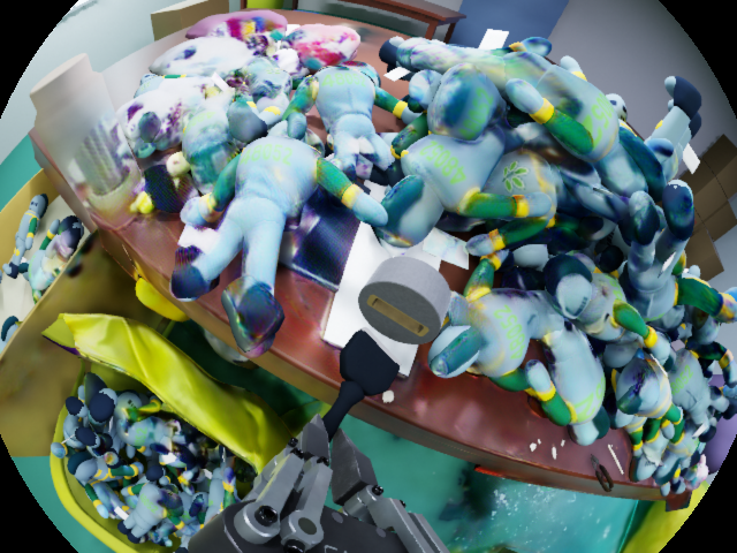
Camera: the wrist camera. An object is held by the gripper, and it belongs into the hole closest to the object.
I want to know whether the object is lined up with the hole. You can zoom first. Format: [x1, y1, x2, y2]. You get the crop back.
[270, 260, 450, 440]
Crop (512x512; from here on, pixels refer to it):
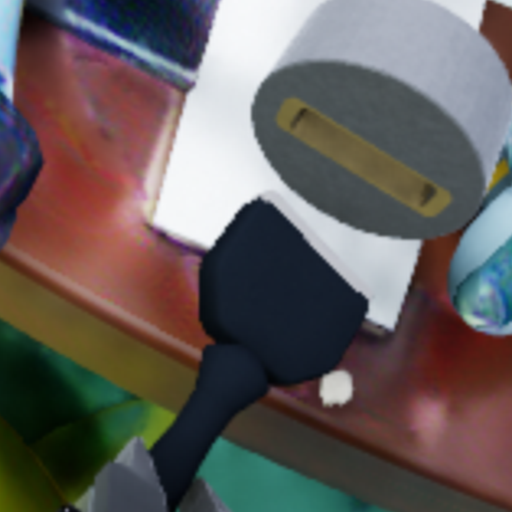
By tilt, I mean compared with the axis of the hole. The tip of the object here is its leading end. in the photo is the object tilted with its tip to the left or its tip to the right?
right
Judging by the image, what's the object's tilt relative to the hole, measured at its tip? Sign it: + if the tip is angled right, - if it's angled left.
4°
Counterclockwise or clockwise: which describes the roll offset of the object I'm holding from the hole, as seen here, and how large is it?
Clockwise, 21°.
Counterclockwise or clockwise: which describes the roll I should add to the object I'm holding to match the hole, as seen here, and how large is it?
Counterclockwise, 21°.
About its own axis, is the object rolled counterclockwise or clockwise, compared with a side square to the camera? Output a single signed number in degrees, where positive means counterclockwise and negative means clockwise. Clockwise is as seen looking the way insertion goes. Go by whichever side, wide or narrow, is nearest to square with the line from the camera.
-25
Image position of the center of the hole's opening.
[362, 159]
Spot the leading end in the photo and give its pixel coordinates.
[316, 244]
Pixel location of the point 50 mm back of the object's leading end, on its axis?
[214, 398]
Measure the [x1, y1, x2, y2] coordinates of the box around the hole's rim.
[287, 104, 440, 210]
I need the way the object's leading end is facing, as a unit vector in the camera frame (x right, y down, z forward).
[0.50, -0.59, 0.64]
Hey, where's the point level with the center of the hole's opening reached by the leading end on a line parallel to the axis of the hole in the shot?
[362, 158]
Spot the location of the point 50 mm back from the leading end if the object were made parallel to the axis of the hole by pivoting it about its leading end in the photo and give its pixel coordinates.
[227, 405]
